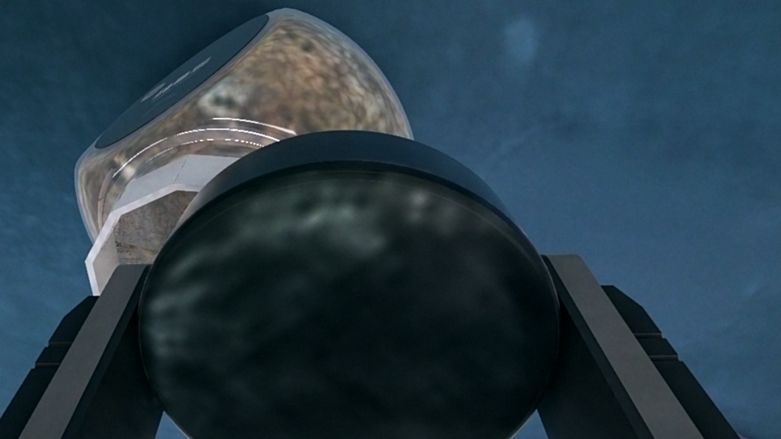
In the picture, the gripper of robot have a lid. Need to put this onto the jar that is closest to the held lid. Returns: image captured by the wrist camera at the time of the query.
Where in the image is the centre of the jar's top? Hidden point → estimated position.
(219, 296)
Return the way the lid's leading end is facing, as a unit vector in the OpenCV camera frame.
[0.04, -0.46, 0.89]
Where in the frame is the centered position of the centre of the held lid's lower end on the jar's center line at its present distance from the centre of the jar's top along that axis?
(205, 348)
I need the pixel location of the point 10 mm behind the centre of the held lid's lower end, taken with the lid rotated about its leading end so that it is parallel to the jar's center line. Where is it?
(344, 347)
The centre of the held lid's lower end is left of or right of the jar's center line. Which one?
Right
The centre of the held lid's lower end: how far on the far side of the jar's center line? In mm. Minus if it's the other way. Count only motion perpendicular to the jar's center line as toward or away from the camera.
-15.8
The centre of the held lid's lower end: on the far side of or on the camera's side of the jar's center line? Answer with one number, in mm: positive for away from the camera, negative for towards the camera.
-15.8
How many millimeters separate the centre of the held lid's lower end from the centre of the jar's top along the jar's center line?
14.5 mm
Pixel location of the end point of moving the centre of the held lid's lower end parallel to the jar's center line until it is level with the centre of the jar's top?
(342, 253)
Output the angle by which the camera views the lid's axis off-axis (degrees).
36
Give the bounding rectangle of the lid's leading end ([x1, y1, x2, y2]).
[164, 130, 528, 429]
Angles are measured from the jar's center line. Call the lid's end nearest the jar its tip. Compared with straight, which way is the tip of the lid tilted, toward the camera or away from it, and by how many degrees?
Away from the camera, 7°
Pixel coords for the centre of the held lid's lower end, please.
(343, 304)
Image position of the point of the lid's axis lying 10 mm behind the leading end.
(344, 341)
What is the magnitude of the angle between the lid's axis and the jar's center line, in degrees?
7
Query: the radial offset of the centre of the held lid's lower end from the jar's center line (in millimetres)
28.6
